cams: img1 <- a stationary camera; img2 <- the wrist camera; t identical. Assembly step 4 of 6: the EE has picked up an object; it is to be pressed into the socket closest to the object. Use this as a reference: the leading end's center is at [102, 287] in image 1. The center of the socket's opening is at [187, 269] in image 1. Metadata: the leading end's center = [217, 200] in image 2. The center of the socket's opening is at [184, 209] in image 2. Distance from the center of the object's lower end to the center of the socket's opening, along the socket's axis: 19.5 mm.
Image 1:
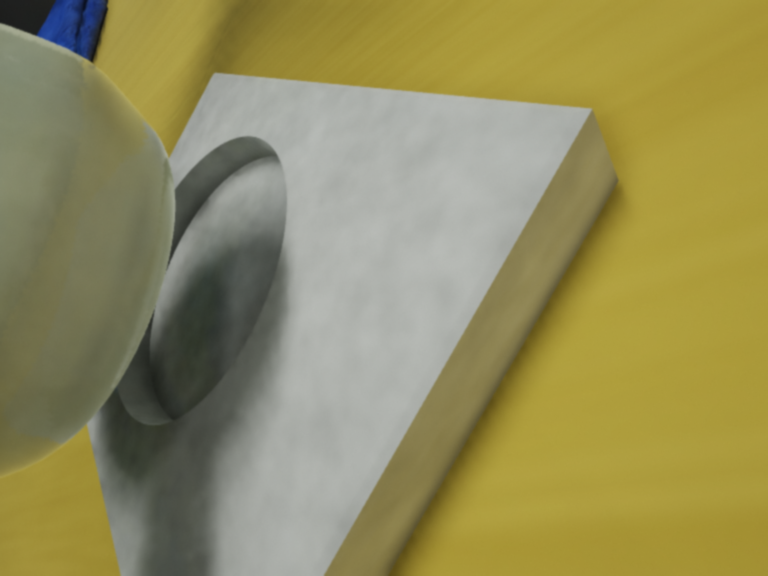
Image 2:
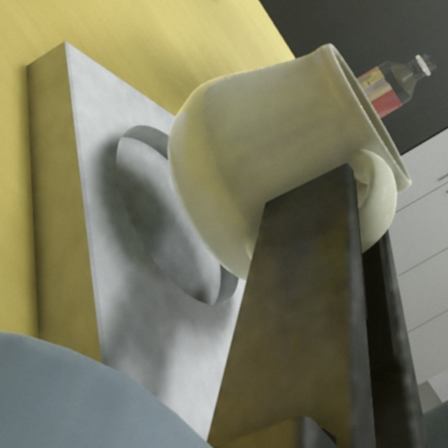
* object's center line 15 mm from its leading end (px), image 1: [20, 267]
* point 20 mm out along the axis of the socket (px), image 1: [109, 241]
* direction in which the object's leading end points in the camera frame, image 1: [0.59, 0.28, 0.76]
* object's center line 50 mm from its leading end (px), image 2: [324, 138]
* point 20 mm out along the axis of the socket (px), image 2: [223, 185]
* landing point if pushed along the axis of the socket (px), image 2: [177, 224]
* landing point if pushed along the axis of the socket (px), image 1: [184, 309]
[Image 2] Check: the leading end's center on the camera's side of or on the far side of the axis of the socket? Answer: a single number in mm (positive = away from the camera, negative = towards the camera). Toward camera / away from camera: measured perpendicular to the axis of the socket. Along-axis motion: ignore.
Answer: -12
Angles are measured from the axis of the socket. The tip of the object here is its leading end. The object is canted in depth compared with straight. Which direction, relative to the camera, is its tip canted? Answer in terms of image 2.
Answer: Away from the camera
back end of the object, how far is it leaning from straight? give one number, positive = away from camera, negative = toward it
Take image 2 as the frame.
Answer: -1.6°
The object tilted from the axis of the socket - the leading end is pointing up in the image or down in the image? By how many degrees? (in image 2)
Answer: up, 1.0°
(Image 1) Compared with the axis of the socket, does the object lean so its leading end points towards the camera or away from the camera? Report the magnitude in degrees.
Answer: away, 1.4°
